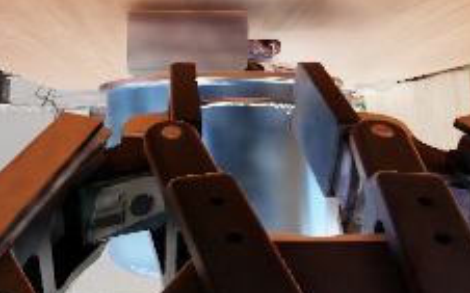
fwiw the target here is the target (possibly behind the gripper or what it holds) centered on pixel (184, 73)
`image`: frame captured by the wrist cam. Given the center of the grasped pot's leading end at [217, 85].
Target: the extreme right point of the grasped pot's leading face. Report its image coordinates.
[341, 82]
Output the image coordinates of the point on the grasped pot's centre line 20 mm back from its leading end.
[218, 134]
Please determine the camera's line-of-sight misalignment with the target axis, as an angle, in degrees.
84
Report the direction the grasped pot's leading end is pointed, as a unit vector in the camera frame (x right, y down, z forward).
[-0.01, -0.99, 0.12]
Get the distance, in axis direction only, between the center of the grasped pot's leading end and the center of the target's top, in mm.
5.2
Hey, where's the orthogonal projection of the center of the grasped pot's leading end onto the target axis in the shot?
[184, 85]
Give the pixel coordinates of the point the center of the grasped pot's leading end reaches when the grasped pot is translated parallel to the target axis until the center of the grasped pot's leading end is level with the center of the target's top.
[217, 72]
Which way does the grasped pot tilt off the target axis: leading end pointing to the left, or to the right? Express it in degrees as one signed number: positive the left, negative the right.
+1
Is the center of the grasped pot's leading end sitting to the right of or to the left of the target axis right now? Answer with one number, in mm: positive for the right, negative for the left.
+13.6
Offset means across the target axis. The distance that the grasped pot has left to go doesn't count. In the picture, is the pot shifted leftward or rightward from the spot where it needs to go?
It's shifted rightward.
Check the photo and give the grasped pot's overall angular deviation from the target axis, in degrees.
1
